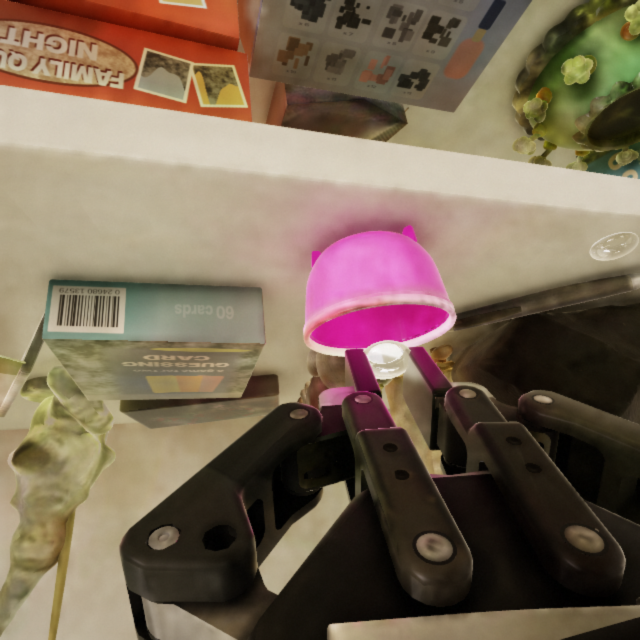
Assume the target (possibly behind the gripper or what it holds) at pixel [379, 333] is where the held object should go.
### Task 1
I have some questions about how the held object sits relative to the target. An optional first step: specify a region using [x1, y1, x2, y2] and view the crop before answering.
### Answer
[260, 200, 500, 440]
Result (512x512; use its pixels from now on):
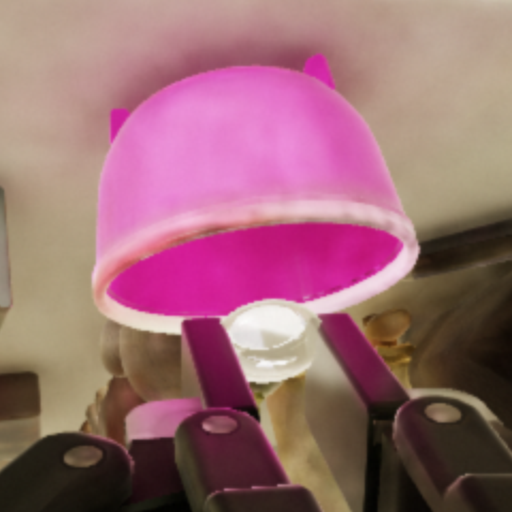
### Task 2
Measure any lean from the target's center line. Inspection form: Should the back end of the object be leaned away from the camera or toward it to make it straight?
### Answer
The back end should be leaned 20.9° away from the camera.
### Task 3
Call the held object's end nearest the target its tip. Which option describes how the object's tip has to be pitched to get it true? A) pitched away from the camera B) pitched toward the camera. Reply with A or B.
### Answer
B
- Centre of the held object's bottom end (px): [265, 327]
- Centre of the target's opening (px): [254, 285]
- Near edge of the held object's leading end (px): [259, 294]
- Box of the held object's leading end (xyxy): [212, 293, 318, 358]
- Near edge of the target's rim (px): [245, 230]
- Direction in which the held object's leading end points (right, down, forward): [-0.06, -0.74, 0.67]
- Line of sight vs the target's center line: 71.4 deg
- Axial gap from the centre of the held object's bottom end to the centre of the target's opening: 8.1 mm
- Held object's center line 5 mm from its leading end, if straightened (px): [270, 354]
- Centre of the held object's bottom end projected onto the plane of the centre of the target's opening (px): [258, 284]
